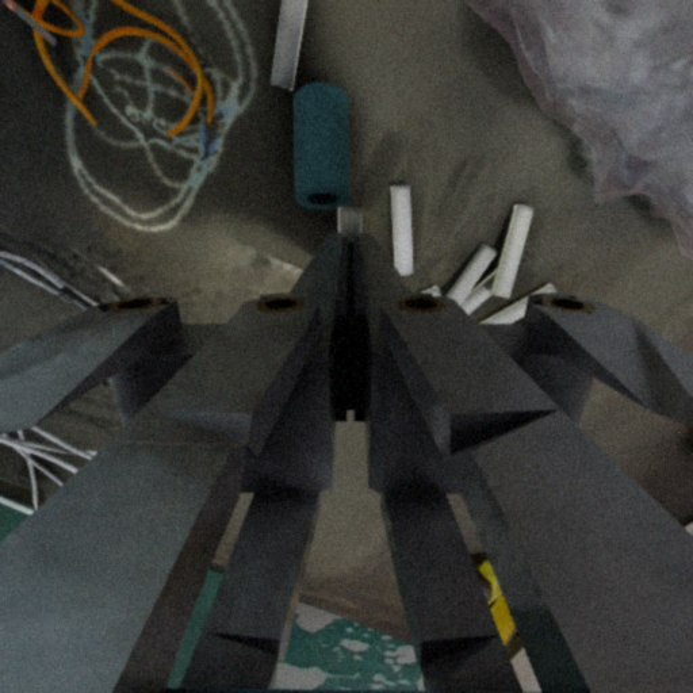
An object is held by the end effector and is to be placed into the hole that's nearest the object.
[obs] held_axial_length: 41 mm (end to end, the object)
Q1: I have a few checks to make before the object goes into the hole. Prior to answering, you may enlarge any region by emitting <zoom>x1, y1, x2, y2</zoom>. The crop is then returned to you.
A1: <zoom>270, 150, 410, 290</zoom>
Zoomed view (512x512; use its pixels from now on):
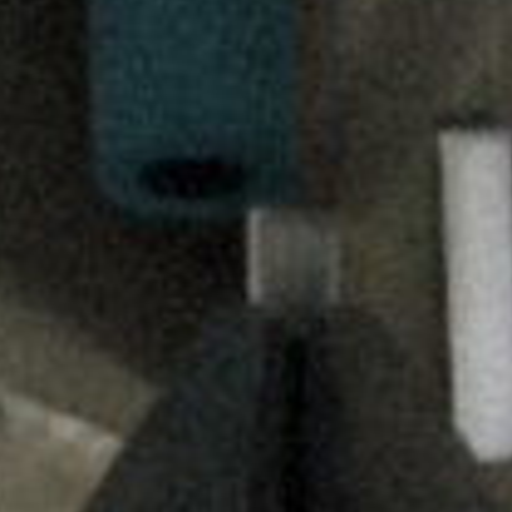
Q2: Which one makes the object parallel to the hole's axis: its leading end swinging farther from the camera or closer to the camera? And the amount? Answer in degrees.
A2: 19.6° farther
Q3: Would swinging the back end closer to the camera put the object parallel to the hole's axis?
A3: Yes
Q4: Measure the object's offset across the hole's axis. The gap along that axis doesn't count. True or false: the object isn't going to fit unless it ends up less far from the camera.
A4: False
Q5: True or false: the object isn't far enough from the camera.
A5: True
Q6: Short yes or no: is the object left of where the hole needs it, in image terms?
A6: No
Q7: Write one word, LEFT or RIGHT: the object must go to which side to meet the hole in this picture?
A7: LEFT
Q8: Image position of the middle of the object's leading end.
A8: (292, 207)
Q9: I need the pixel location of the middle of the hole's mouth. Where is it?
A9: (194, 179)
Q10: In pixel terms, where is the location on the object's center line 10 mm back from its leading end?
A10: (293, 323)
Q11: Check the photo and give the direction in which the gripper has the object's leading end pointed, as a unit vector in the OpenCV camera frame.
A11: [-0.01, -0.96, -0.28]
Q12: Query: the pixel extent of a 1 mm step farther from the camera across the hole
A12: 4.8
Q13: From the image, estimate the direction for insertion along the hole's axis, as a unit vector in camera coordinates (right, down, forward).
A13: [-0.02, -1.00, 0.06]
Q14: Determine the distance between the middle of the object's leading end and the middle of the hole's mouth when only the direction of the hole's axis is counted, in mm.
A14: 3.5
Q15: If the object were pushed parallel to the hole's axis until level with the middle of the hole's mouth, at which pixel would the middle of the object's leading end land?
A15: (291, 168)
